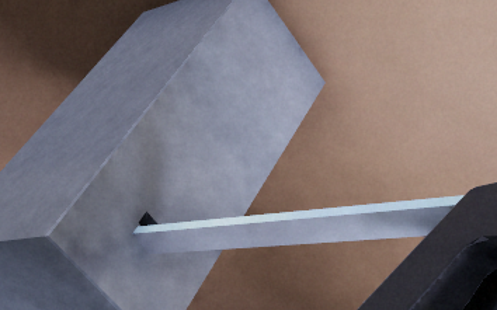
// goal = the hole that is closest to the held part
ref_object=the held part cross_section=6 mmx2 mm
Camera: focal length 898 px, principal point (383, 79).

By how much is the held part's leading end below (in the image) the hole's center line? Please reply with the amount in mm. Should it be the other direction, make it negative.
2

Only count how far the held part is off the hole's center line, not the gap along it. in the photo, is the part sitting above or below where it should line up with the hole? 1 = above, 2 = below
2

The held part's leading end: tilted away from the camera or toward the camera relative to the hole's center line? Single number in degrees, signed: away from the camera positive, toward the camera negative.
1

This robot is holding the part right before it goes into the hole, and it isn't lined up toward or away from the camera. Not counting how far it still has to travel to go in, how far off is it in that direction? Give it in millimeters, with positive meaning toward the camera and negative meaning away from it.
+3 mm

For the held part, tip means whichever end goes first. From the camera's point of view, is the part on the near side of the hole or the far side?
The near side.

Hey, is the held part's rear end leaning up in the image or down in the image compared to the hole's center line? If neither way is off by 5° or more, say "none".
none

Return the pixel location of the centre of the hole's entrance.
(152, 228)

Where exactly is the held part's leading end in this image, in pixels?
(143, 240)

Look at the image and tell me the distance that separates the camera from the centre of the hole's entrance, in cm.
19.5 cm

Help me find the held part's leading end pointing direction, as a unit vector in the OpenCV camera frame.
[-0.79, 0.16, 0.59]

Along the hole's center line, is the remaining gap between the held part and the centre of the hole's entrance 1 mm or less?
Yes

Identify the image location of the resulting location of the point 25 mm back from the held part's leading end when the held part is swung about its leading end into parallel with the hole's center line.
(228, 232)

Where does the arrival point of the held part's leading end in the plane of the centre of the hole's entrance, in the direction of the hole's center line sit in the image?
(143, 240)

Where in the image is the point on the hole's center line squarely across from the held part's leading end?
(153, 228)
